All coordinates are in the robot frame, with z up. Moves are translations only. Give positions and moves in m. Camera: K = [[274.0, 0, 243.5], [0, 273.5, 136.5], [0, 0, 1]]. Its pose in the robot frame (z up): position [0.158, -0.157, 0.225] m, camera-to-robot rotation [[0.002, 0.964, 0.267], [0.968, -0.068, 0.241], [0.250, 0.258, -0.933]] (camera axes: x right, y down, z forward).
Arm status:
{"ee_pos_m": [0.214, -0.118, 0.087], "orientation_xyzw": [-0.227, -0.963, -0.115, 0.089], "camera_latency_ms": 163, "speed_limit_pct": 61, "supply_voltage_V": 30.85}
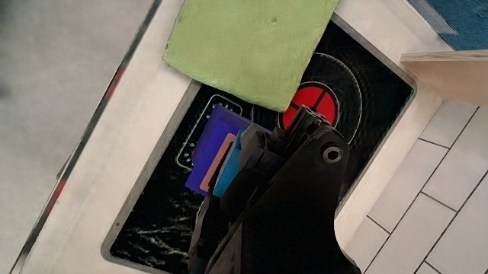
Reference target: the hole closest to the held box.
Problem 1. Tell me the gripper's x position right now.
0.214
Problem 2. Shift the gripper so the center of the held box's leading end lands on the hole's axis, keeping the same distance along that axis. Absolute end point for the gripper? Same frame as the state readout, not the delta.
[0.227, -0.124, 0.085]
